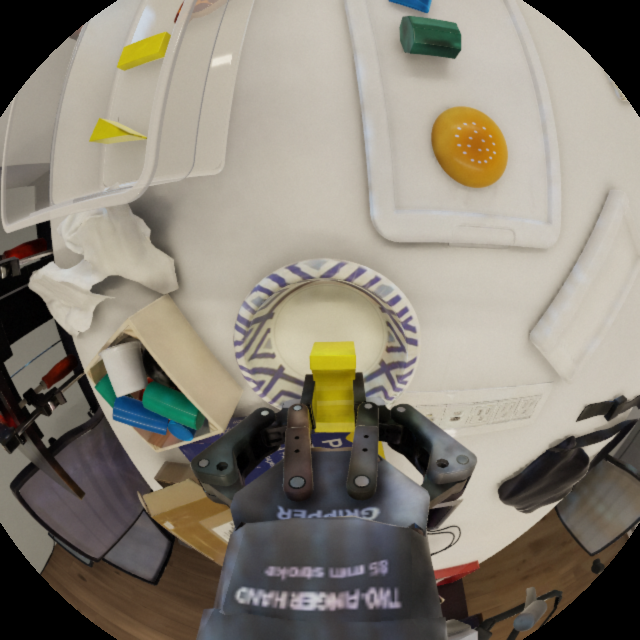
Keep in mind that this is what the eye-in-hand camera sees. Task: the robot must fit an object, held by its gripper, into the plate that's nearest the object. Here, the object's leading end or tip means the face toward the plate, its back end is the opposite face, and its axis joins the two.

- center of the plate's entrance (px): [326, 359]
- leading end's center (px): [335, 378]
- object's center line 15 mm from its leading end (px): [334, 387]
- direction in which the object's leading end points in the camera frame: [0.08, -0.23, 0.97]
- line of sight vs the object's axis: 26°
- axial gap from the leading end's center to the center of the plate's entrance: 10.5 mm
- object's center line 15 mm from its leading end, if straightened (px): [334, 390]
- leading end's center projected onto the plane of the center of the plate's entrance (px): [335, 370]
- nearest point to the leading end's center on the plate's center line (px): [325, 366]
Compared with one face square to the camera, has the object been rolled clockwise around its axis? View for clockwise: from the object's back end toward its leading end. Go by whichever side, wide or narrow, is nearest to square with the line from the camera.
no
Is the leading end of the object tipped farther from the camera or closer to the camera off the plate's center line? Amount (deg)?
10° farther
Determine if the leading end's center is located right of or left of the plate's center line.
right
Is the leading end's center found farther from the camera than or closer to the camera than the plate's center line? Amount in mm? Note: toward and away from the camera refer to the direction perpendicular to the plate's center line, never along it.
10.2 mm farther
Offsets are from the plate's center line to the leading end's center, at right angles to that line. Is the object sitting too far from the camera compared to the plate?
Yes
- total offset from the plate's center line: 12.8 mm
